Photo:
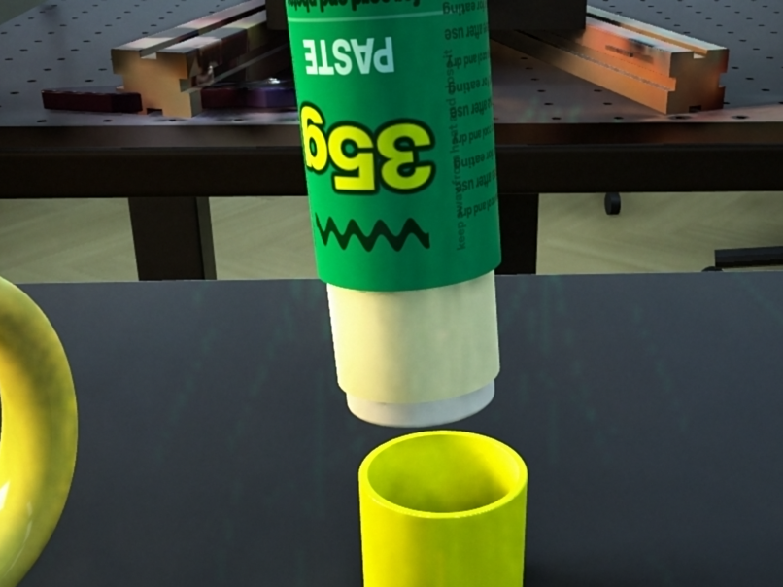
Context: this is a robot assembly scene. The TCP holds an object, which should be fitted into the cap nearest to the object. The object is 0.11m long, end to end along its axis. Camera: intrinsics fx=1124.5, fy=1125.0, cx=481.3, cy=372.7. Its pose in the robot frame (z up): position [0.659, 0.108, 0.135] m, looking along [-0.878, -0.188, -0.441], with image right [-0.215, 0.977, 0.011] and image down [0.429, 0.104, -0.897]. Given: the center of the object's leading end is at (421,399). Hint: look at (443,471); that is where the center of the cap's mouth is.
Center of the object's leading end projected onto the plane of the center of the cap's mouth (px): (422,493)
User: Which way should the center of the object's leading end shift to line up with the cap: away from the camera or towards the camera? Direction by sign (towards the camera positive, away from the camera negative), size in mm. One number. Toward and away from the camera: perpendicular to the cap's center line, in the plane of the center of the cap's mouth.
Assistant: -7.4
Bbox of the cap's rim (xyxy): [367, 434, 517, 512]
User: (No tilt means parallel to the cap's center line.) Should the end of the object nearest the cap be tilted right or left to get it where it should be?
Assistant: left
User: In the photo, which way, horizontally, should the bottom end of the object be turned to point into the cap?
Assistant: Left
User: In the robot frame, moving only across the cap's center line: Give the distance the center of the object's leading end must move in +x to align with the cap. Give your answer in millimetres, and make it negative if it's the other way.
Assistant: -8.1
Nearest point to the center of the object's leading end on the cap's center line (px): (442,379)
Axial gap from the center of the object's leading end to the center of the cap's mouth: 18.7 mm
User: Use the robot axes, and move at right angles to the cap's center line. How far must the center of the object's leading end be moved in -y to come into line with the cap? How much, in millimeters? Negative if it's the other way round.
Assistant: -1.6
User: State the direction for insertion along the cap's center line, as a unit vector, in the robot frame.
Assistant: [0.00, 0.00, -1.00]
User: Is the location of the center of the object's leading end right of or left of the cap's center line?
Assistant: Left
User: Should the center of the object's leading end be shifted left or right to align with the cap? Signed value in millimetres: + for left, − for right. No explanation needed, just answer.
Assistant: -3.7
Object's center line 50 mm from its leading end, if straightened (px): (417,102)
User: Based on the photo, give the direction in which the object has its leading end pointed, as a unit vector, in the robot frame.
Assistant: [0.07, 0.09, -0.99]
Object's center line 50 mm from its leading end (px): (395,98)
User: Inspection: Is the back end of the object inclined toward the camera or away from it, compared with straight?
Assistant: The back end is inclined 5° away from the camera.
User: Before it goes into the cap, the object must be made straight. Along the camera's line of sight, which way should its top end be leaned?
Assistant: Toward the camera
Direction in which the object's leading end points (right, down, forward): [0.06, 0.93, 0.36]
